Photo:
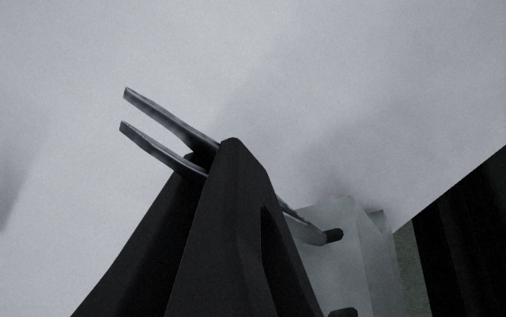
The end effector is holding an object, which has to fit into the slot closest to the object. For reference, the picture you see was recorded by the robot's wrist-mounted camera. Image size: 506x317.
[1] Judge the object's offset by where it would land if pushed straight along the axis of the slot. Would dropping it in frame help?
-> No
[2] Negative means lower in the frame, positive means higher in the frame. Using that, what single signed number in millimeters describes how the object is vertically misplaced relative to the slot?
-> -2.1 mm
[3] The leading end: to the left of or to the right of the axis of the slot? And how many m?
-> 0.0022 m left
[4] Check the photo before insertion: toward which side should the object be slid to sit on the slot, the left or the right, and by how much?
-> The right, 2.2 mm
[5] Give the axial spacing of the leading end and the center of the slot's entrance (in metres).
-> 0.0010
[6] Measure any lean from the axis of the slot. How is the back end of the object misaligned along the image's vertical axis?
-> Tilted down
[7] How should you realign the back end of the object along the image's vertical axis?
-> Tilt it up
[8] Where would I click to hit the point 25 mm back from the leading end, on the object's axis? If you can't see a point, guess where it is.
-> [285, 218]
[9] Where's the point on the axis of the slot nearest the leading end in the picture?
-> [328, 235]
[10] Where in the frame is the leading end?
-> [321, 243]
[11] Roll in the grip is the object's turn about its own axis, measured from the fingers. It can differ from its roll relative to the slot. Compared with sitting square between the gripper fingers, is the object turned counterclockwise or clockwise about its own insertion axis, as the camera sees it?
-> Clockwise
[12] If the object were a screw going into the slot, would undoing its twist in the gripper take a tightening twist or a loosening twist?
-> It would take a loosening twist of 7.9 degrees.
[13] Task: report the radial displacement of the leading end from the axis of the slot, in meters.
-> 0.0031
